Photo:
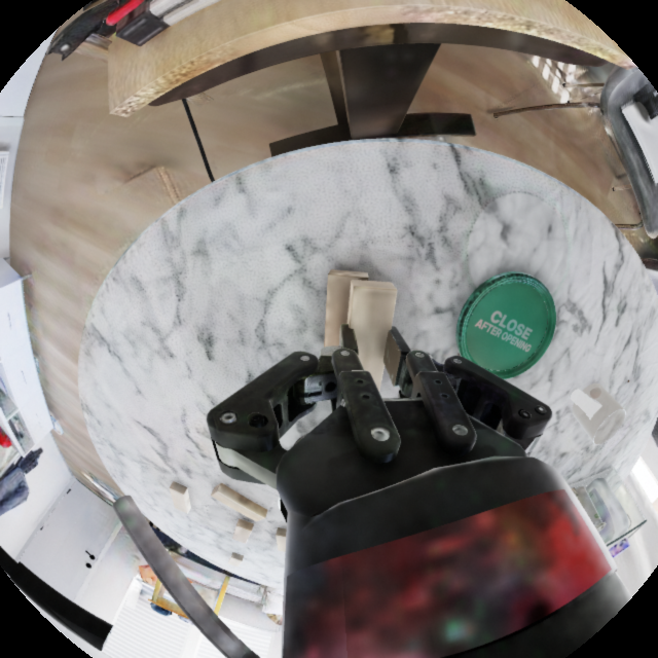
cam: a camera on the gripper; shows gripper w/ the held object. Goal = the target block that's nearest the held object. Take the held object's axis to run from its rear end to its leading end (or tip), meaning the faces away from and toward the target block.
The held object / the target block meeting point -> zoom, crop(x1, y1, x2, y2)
crop(250, 210, 460, 420)
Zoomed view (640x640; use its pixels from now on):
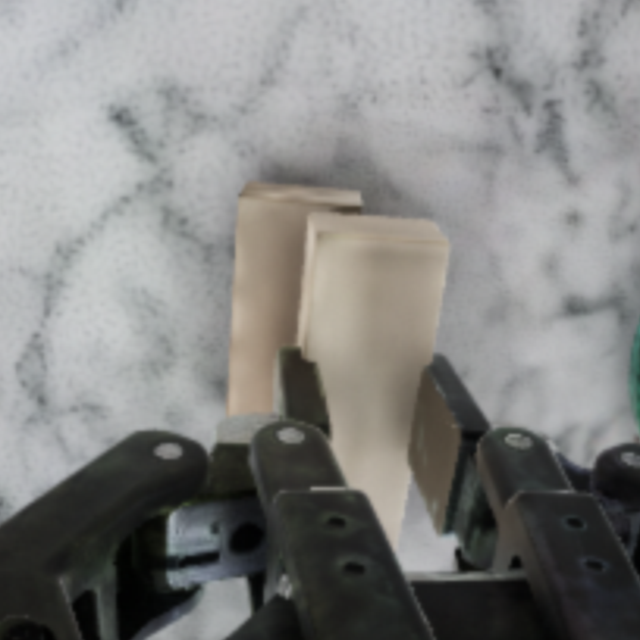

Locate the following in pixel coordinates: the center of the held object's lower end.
(350, 385)

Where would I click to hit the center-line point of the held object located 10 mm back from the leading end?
(357, 408)

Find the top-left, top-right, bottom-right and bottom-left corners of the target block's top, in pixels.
(236, 193), (364, 204), (328, 521), (219, 510)

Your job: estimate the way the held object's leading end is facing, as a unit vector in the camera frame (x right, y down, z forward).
[-0.02, -0.44, 0.90]

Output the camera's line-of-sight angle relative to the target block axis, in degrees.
24.9 deg

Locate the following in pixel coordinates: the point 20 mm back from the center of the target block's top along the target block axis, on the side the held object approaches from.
(280, 414)

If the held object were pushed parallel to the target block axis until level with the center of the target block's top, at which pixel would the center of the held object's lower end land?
(350, 380)

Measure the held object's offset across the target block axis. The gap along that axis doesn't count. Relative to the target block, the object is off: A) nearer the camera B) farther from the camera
B

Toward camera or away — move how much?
1 mm toward the camera.

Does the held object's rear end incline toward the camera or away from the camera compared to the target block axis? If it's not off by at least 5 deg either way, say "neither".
neither

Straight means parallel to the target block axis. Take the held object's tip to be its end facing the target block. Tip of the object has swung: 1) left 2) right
1

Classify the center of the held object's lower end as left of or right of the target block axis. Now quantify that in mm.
Right, 14 mm
